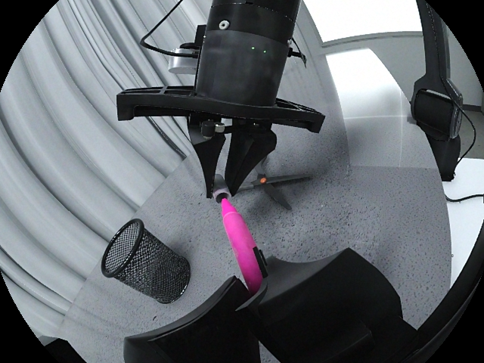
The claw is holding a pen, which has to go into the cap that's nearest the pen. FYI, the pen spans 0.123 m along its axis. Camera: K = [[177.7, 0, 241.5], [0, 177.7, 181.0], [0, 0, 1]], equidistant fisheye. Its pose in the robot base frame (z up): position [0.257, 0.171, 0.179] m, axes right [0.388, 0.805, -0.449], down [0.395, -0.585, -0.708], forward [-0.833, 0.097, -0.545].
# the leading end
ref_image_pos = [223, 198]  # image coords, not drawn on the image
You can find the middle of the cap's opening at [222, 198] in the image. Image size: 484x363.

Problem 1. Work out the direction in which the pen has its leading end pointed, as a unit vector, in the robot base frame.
[-0.99, 0.12, 0.08]

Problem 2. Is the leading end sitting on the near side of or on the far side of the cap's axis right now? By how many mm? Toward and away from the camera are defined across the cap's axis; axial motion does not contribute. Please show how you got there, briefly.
Leading end at [223, 198], cap at [222, 198]
Gap along the axis ≈ 4.0 mm
Pushed straight in, it lands at [222, 196]
Its miss has a component of 2.1 px to the near side
Scale that way ≈ 0.92 px/mm
Offset = 2.1 / 0.92 = 2.3 mm
Answer: near side, 2.3 mm

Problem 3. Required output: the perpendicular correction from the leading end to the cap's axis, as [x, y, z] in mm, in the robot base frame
[-0.2, -1.1, -2.0]

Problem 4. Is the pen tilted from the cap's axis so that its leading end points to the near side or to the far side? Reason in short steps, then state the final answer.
If it were straight, the pen would be seen about 38° from end-on
It's seen about 40° from end-on
Its rear end leans 40 - 38 = 2° to the far side, so its leading end points to the near side
Answer: near side

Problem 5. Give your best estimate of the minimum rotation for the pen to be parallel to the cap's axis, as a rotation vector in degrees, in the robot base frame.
[0, -2, 0]

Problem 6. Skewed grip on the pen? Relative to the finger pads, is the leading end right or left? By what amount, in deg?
0 degrees

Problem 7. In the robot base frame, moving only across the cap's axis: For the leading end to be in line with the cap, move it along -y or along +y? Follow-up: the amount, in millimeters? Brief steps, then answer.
Move right ≈ -0.6 mm, along [0.10, 0.97, -0.23]
Move to the far side ≈ 2.2 mm, along [-0.07, -0.23, -0.97]
y: -0.6 × 0.97 + 2.2 × -0.23 = -1.1 mm
Answer: -y, 1.1 mm
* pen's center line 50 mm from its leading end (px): [242, 244]
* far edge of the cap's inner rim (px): [224, 203]
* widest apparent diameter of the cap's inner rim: 14 px
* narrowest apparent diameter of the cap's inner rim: 11 px
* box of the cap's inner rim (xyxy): [215, 192, 229, 204]
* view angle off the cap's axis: 38 degrees
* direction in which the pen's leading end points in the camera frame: [-0.32, -0.52, 0.79]
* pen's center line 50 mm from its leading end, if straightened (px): [242, 243]
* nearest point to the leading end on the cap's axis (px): [223, 201]
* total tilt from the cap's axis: 2 degrees
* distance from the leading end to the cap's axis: 2.3 mm
